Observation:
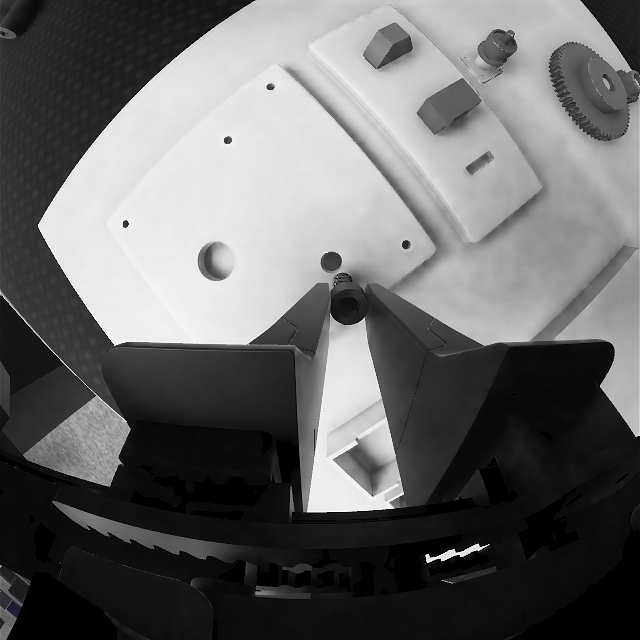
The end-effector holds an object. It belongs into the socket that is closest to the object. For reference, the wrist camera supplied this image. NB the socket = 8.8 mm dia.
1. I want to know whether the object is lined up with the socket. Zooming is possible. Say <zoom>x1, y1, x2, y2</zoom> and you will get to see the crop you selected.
<zoom>290, 220, 400, 330</zoom>
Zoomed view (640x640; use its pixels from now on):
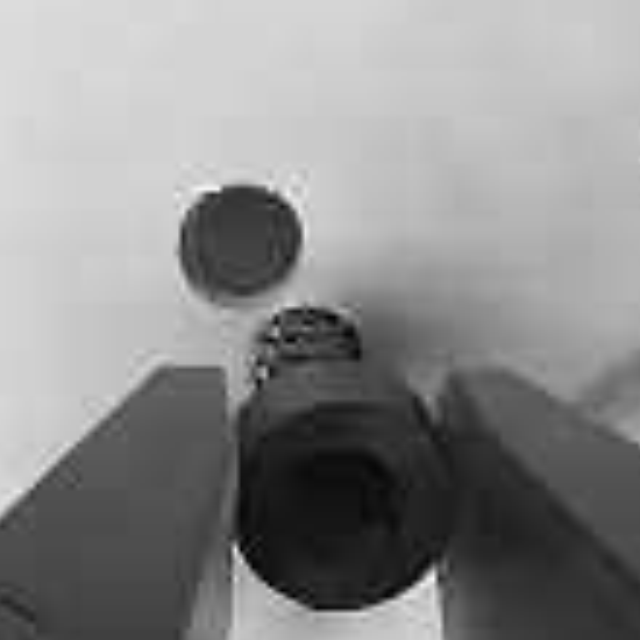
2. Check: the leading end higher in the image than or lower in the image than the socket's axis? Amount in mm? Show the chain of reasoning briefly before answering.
Leading end at [304, 360], socket at [242, 246]
Gap along the axis ≈ 1.8 mm
Pushed straight in, it lands at [303, 357]
Its miss has a component of 110.1 px down in the image
Scale that way ≈ 14.11 px/mm
Offset = 110.1 / 14.11 = 7.8 mm
Answer: 7.8 mm lower
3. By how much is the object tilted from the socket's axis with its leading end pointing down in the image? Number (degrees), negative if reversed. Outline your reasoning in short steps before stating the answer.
Leading end at [304, 360]
20 mm back along its center line: [331, 459]
If it were straight, that would be at [318, 405]
The difference has a component of 55.4 px down in the image
At about 16.62 px/mm, that's 55.4 / 16.62 = 3.3 mm
Its tail end leans asin(3.3 / 20) = 9° that way, so its leading end points up in the image
Answer: -9
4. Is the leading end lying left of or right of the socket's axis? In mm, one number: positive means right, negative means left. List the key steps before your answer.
Leading end at [304, 360], socket at [242, 246]
Gap along the axis ≈ 1.8 mm
Pushed straight in, it lands at [303, 357]
Its miss has a component of 61.6 px right
Scale that way ≈ 14.23 px/mm
Offset = 61.6 / 14.23 = 4.3 mm
Answer: 4.3
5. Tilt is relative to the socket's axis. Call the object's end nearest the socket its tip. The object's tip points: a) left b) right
a
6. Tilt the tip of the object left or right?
Right
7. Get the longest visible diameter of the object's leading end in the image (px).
119
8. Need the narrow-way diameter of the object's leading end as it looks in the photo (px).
112
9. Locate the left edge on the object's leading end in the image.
[244, 360]
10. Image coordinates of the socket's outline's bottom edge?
[242, 309]
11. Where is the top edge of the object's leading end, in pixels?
[306, 302]
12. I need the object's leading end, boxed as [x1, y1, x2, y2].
[245, 303, 363, 416]
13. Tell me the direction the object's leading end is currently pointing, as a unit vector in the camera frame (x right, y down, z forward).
[-0.02, -0.41, 0.91]
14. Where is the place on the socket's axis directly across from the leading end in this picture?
[243, 248]
